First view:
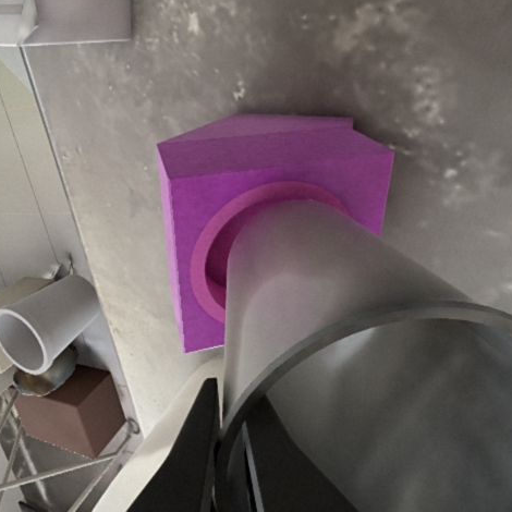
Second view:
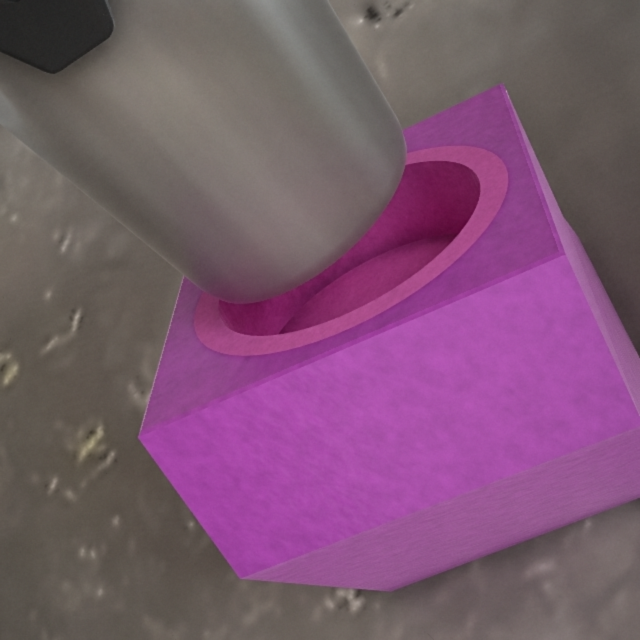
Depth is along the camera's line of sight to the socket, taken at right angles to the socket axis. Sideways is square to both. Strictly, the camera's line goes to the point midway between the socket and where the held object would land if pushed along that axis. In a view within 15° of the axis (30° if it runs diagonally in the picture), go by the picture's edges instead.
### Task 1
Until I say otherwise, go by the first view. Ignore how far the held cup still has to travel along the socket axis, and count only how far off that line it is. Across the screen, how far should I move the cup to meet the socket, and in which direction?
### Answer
7.0 mm to the left
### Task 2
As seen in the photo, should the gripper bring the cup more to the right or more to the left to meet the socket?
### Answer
It should bring it more to the left.
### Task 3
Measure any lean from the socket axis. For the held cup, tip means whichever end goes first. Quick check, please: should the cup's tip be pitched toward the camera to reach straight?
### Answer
Yes
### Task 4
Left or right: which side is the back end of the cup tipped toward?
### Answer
Left
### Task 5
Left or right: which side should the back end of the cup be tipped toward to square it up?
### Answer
Right
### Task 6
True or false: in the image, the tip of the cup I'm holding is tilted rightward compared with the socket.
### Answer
True
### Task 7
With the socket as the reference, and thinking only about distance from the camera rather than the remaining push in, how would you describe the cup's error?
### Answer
Closer to the camera than the target
